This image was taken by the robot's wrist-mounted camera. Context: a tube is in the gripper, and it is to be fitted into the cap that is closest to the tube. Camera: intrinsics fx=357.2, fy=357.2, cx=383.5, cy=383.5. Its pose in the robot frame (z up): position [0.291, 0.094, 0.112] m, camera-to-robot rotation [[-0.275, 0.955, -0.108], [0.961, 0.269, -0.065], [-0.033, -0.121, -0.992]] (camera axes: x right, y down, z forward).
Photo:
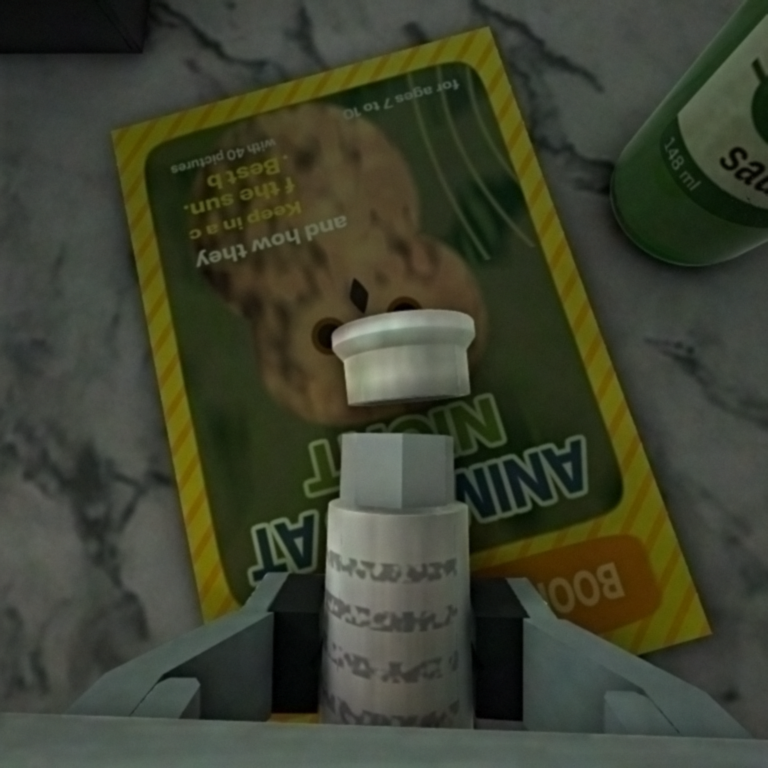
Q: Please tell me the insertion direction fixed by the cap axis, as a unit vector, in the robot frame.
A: [-0.93, -0.36, 0.03]

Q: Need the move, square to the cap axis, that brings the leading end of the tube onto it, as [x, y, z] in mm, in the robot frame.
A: [-1.4, 3.1, -7.3]

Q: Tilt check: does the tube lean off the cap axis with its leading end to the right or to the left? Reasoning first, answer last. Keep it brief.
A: Leading end at [398, 435]
50 mm back along its center line: [395, 699]
If it were straight, that would be at [421, 682]
The difference has a component of 25.9 px to the left
At about 5.07 px/mm, that's 25.9 / 5.07 = 5.1 mm
Its back end leans asin(5.1 / 50) = 6° that way, so its leading end points to the right
Final answer: Right

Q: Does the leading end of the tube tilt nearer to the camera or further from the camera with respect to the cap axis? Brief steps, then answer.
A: Leading end at [398, 435]
50 mm back along its center line: [395, 699]
If it were straight, that would be at [421, 682]
The difference has a component of 17.8 px nearer to the camera
At about 3.88 px/mm, that's 17.8 / 3.88 = 4.6 mm
Its back end leans asin(4.6 / 50) = 5° that way, so its leading end points further from the camera
Final answer: Further

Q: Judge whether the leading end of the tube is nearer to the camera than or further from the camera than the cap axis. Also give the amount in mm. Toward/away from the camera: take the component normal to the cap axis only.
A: Unclear from this view: somewhere between 24.0 mm nearer and 2.0 mm nearer. I'd look again from closer, or from another side.

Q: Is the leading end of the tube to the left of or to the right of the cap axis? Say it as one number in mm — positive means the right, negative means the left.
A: -3.2

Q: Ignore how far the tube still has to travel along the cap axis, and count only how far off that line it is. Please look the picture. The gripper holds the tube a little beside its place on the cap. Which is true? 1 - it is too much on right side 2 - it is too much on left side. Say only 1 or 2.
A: 2

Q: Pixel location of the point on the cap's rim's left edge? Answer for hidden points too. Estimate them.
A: [355, 405]

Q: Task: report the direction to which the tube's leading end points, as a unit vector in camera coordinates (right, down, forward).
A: [0.02, -0.98, 0.18]

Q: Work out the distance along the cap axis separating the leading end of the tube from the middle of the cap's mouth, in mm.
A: 7.6 mm

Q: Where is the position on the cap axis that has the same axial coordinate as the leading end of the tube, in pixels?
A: [411, 432]

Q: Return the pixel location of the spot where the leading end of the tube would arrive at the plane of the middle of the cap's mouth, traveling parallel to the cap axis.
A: [394, 400]

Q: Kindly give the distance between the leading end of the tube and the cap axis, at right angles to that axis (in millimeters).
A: 8.0 mm
